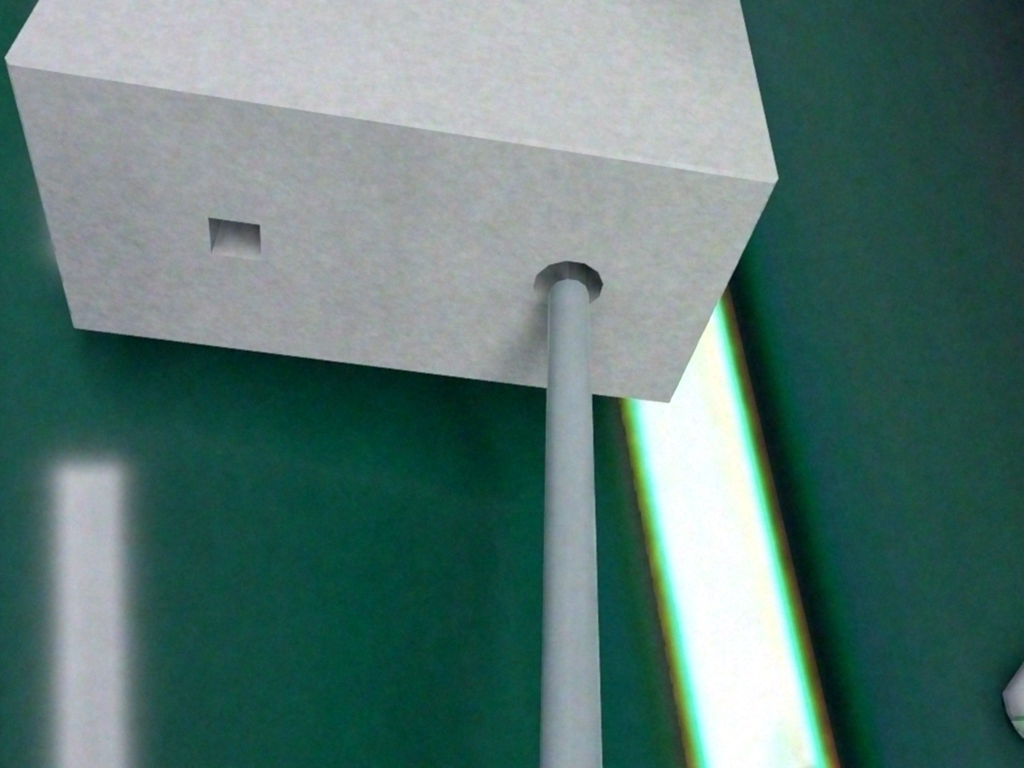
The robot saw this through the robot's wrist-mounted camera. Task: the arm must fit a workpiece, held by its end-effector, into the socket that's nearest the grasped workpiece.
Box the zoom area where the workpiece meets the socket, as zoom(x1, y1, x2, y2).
zoom(410, 200, 650, 440)
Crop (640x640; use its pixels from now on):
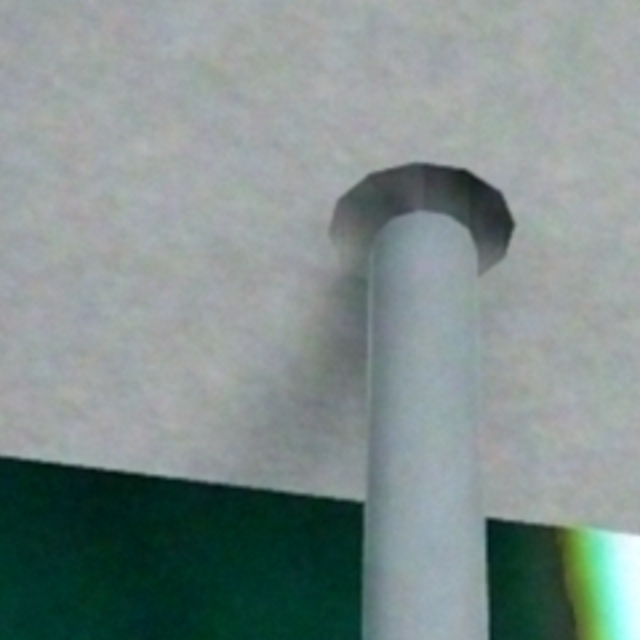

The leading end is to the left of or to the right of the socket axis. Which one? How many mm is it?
0 mm

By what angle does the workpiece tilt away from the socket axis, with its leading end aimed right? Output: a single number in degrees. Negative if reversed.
0.3

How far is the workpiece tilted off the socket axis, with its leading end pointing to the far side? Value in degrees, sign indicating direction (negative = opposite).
7.8

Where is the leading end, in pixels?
[423, 253]

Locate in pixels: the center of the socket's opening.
[421, 229]

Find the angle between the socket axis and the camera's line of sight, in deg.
45.6 degrees

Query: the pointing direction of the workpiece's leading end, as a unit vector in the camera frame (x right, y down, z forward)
[0.04, -0.69, 0.73]

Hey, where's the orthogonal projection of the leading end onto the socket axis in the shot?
[421, 252]

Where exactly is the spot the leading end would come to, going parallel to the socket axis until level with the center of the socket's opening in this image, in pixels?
[422, 230]
